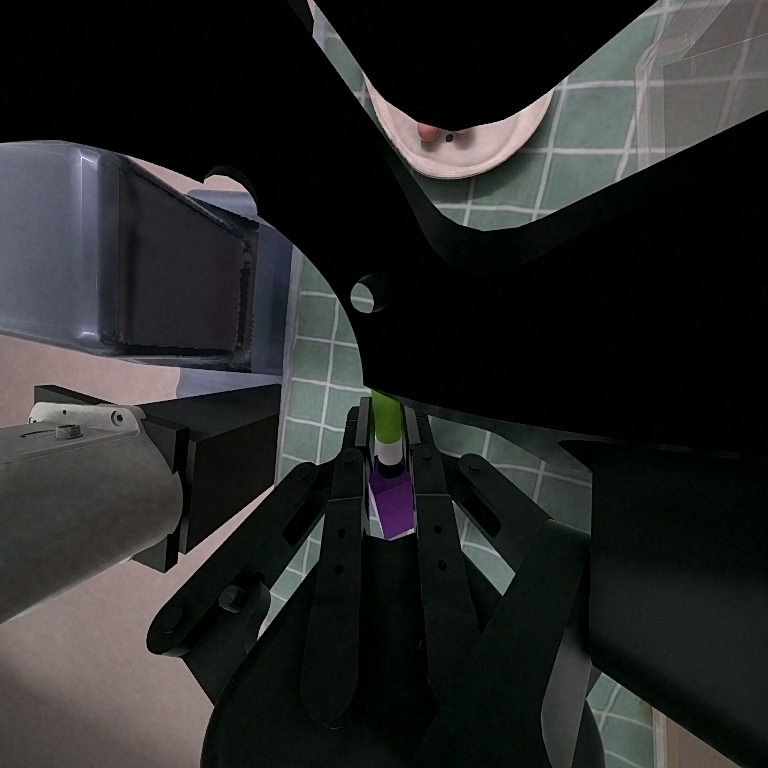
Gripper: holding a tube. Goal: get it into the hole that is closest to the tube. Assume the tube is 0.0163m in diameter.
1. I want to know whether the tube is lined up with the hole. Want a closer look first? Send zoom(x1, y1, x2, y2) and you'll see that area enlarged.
zoom(310, 370, 450, 510)
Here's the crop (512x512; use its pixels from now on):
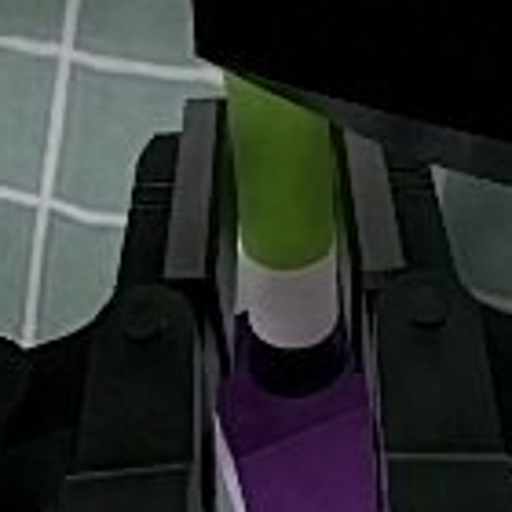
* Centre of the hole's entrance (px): [297, 355]
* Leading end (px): [293, 316]
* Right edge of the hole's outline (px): [347, 345]
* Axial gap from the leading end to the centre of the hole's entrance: 3.0 mm
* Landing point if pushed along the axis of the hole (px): [296, 328]
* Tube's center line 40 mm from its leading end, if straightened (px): [259, 136]
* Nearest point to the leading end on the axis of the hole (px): [294, 342]

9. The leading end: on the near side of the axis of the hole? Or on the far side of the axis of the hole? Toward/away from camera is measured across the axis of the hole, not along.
Far side

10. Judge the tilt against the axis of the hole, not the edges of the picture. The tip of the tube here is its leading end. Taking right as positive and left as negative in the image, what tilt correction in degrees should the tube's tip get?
5°
